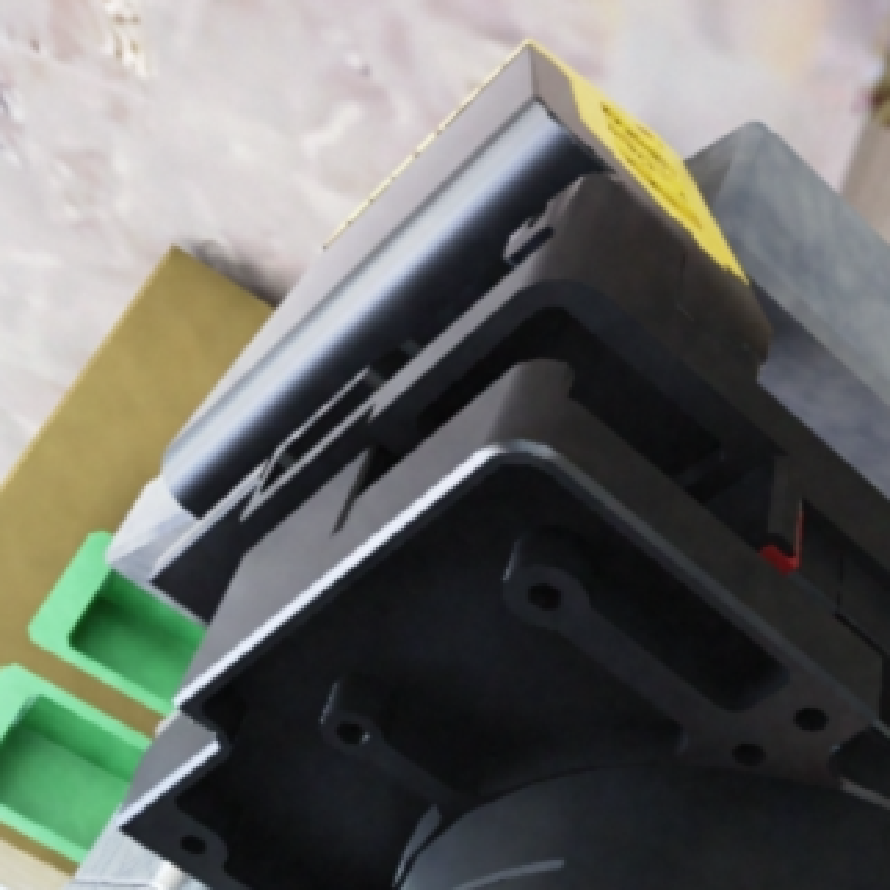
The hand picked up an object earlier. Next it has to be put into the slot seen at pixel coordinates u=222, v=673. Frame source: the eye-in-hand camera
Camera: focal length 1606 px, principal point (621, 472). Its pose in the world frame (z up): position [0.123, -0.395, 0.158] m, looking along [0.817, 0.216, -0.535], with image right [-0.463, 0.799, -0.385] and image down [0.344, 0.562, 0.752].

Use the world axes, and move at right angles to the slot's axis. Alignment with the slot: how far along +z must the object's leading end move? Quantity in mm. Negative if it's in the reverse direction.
10.8

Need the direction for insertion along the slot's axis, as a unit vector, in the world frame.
[1.00, 0.00, 0.00]

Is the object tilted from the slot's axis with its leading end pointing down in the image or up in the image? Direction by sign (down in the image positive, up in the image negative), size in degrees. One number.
-3

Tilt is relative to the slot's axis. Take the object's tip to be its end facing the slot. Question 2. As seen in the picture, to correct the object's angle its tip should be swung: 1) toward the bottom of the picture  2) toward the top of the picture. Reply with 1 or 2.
1

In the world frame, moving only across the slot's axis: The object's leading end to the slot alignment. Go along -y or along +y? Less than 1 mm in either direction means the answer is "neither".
+y

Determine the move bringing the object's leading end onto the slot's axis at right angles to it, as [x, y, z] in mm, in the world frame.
[0.0, 5.0, 10.8]

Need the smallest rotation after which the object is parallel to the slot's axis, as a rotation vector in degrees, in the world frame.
[0, 2, 11]

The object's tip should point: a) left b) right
b

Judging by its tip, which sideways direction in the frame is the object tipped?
Left

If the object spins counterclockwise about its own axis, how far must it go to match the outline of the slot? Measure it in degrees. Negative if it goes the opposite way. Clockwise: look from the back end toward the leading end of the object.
-1

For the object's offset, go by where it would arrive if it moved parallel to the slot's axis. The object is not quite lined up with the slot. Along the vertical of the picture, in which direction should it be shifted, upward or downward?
Downward

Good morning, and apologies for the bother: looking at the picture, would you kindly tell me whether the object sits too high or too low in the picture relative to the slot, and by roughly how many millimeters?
Too high, by 11.9 mm

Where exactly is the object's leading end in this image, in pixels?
(244, 602)

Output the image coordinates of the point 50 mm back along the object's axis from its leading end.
(370, 548)

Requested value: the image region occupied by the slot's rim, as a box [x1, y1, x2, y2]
[62, 554, 370, 791]

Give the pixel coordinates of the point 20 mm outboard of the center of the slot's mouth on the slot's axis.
(249, 648)

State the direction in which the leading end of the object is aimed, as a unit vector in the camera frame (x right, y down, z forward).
[-0.62, 0.25, 0.74]

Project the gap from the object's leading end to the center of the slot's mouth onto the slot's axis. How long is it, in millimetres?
11.4 mm

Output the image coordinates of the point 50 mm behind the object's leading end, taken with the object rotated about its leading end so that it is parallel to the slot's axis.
(321, 522)

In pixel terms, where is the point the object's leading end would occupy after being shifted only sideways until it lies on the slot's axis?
(237, 659)

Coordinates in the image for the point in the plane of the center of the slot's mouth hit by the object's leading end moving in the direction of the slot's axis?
(229, 617)
